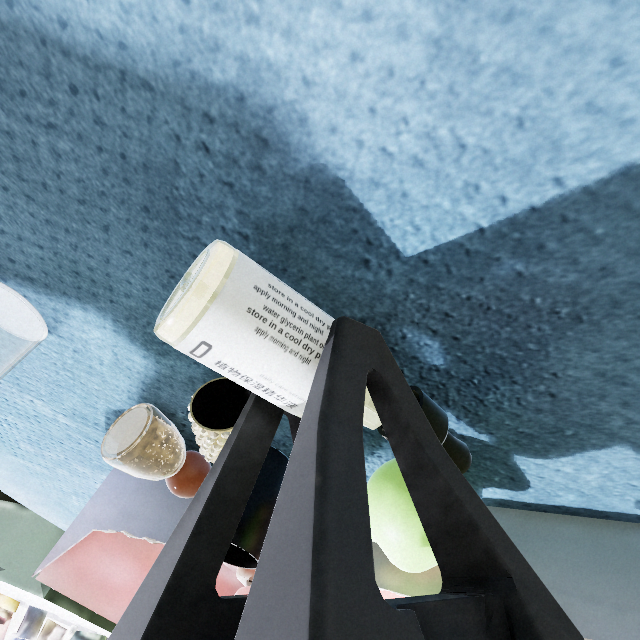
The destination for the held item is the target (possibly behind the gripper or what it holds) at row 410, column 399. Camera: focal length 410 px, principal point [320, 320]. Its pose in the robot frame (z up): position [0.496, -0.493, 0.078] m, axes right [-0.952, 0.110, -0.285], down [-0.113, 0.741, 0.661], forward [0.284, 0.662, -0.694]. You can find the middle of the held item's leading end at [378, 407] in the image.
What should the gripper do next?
Swing the held item's rear end 6 degrees toward the top of the picture and 6 degrees further from the camera, pivoting on its leading end. Move the held item 3.4 mm toward the top of the picture. Then slide it straight in.

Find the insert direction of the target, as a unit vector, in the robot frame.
[-0.67, 0.74, 0.01]

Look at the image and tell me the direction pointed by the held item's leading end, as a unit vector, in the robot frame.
[-0.66, 0.73, -0.14]

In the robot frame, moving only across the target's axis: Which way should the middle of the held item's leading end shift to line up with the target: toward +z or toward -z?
-z
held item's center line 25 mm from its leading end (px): [313, 366]
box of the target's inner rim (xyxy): [379, 389, 419, 432]
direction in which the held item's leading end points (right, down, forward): [0.75, 0.53, 0.39]
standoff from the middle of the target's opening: 6.3 mm
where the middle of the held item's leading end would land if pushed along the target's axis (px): [392, 419]
